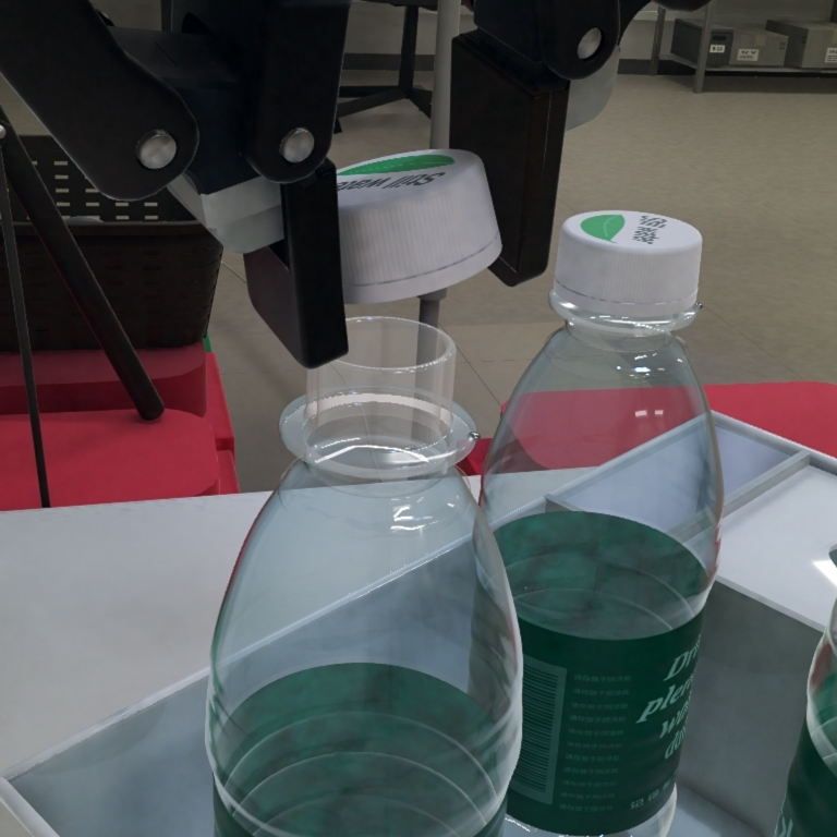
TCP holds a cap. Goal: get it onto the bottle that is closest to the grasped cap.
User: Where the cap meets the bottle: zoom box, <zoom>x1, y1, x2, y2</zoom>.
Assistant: <zoom>250, 130, 560, 440</zoom>
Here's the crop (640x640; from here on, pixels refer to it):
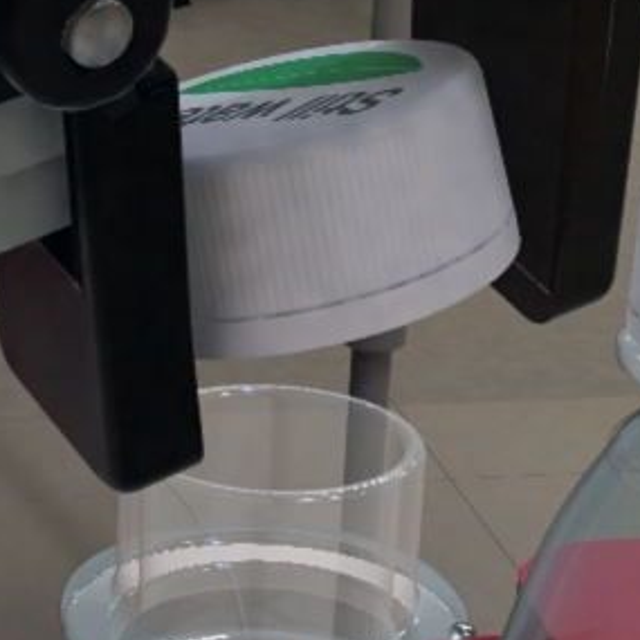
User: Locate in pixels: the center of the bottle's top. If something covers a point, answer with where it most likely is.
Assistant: (272, 436)
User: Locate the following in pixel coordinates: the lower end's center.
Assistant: (319, 281)
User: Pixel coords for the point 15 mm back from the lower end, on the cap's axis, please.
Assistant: (279, 101)
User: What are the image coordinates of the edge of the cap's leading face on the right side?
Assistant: (520, 241)
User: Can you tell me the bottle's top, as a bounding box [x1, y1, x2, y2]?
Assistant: [118, 381, 427, 497]
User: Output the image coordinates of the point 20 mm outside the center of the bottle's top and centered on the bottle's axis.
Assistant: (283, 200)
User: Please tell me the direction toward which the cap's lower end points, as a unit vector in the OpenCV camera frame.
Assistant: [0.21, 0.88, 0.42]
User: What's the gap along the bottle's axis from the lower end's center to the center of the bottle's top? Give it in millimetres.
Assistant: 13.0 mm
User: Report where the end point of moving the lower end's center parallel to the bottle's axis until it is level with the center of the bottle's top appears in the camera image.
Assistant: (311, 432)
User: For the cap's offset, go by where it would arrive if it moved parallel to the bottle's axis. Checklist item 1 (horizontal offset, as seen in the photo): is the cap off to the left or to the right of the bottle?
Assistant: Right
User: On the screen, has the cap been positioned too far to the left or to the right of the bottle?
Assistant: It has been positioned too far to the right.
